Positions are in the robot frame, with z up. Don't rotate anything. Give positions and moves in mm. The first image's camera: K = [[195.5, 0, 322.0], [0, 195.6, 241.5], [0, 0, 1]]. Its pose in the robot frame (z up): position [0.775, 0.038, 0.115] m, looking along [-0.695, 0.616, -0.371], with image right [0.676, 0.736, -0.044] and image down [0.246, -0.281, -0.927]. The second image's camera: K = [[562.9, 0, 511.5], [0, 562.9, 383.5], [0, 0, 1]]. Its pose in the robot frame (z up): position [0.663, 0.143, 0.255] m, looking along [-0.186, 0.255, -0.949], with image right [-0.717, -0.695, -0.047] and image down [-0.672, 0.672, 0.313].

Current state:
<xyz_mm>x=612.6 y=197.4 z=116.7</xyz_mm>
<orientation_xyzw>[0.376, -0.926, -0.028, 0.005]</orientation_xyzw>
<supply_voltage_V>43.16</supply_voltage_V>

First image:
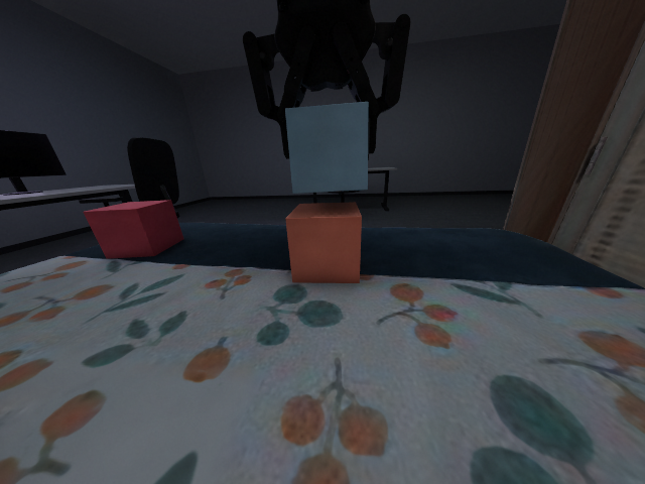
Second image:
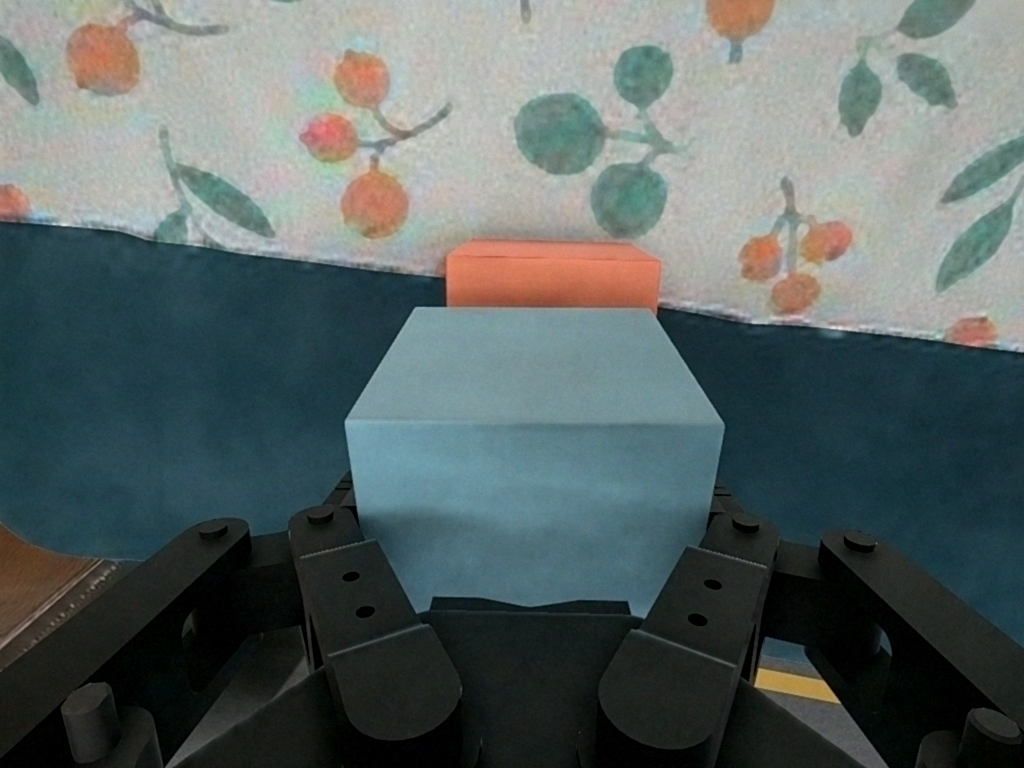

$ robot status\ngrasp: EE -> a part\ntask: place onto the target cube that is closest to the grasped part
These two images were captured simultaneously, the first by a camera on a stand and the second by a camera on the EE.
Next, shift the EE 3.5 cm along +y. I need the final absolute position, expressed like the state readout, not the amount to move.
x=612.6 y=232.4 z=116.7
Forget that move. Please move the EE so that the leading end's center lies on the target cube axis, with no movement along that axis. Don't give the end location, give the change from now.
x=4.2 y=-12.8 z=0.0
